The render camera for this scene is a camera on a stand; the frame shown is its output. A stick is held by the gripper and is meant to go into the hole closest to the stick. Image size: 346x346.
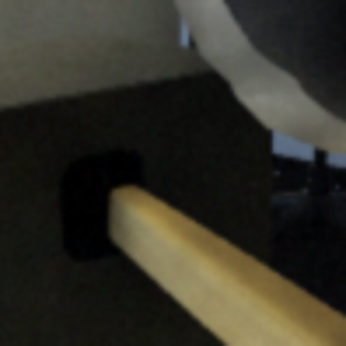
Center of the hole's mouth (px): (104, 204)
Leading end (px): (124, 213)
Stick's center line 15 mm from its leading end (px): (197, 268)
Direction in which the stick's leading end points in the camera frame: [-0.29, -0.24, 0.93]
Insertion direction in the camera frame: [-0.52, -0.21, 0.83]
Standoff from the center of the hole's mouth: 3.7 mm
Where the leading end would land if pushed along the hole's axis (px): (101, 203)
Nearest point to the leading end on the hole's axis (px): (127, 214)
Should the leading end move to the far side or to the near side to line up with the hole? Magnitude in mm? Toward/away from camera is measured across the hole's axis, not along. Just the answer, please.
0.4 mm to the far side
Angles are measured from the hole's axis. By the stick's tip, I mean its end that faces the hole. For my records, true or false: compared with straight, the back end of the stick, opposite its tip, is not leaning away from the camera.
True
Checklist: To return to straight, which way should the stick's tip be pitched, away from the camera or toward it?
The tip should be pitched 12° toward the camera.
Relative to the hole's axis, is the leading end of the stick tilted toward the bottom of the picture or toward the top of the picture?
Up
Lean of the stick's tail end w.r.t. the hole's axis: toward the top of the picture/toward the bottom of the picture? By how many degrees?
7 deg down
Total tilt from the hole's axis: 14 deg
